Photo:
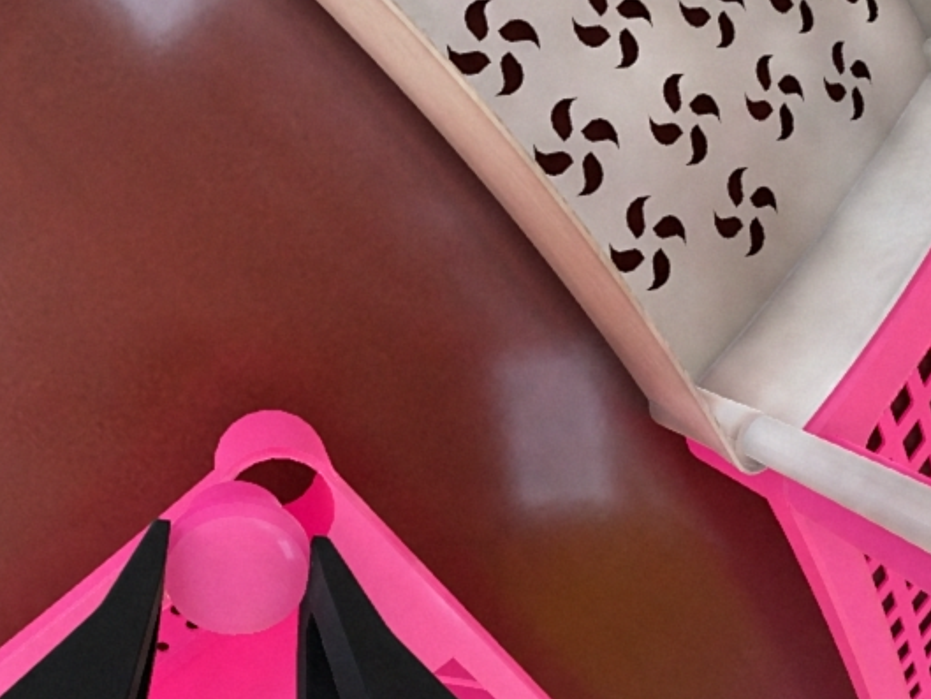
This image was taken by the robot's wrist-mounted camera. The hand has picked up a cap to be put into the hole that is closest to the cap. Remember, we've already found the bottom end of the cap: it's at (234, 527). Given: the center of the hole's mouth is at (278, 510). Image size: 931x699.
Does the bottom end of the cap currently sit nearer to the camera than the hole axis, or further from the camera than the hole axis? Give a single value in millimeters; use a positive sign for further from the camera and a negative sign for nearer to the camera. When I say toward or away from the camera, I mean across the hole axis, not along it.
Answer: +2.2
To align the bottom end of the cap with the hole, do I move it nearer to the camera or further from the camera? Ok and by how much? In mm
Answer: nearer, 2.2 mm
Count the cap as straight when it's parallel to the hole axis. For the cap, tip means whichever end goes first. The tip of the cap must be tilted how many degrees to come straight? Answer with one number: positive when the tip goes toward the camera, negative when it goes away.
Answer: -5°
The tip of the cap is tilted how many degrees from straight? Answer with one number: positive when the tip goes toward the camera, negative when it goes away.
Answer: +5°
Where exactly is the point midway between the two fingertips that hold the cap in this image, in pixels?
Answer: (238, 548)
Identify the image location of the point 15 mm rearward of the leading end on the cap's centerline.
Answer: (235, 564)
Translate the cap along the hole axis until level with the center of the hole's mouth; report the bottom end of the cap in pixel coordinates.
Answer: (234, 524)
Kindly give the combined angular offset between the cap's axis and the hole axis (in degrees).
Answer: 5°
